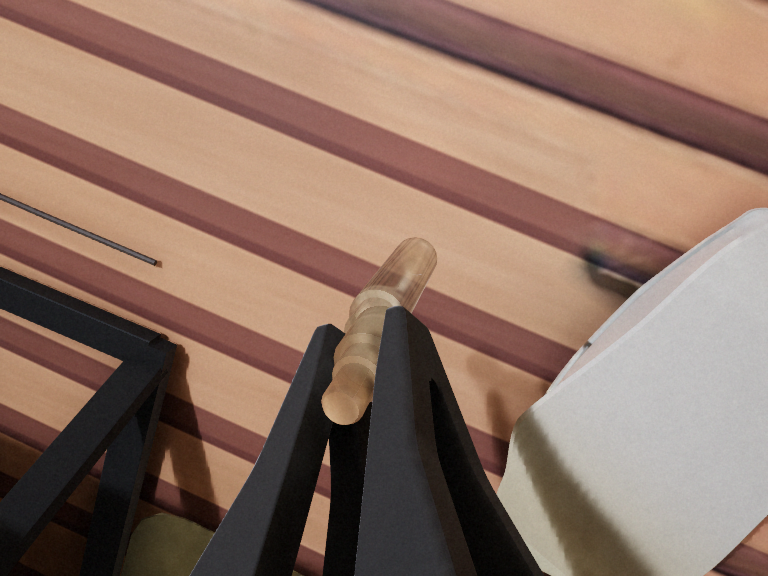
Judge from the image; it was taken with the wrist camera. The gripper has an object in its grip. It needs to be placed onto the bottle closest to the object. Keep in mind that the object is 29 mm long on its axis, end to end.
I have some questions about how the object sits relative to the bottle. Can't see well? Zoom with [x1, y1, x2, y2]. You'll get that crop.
[310, 250, 460, 400]
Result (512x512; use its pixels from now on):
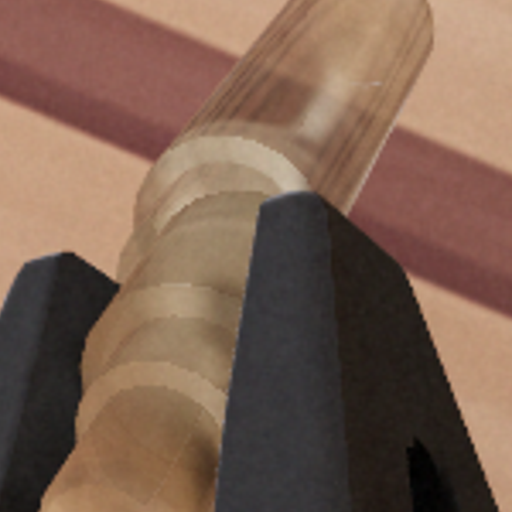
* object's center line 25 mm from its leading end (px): [128, 500]
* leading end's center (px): [252, 290]
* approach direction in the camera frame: [0.22, -0.29, 0.93]
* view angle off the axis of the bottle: 25°
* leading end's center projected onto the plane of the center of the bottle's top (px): [266, 268]
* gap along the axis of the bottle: 4.0 mm
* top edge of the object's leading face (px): [249, 190]
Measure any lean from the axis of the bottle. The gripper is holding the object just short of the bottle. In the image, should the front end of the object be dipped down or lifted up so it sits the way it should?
down
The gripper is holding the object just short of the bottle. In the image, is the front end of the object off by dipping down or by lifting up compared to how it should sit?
up
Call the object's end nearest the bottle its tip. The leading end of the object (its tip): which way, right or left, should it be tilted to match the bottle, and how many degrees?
Left, 3°
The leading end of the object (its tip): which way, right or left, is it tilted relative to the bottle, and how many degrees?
Right, 3°
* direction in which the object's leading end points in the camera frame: [0.27, -0.39, 0.88]
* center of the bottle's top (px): [192, 284]
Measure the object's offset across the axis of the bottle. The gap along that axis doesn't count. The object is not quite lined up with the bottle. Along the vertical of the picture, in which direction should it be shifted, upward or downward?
Downward
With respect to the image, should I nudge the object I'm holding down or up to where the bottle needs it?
down
